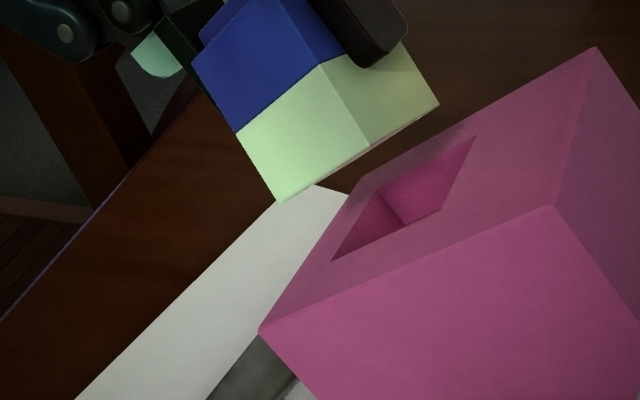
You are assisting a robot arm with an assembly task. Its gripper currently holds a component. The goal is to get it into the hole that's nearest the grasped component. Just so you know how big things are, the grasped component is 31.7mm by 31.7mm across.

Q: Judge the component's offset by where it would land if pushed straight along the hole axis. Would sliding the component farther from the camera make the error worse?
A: Yes
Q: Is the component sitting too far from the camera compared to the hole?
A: Yes
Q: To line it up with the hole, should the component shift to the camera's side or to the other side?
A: the camera's side
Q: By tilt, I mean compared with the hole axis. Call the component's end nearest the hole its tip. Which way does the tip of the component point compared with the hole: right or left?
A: Left
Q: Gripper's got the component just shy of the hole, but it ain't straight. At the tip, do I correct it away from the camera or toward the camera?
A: Away
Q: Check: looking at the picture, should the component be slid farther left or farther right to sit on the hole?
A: Farther right
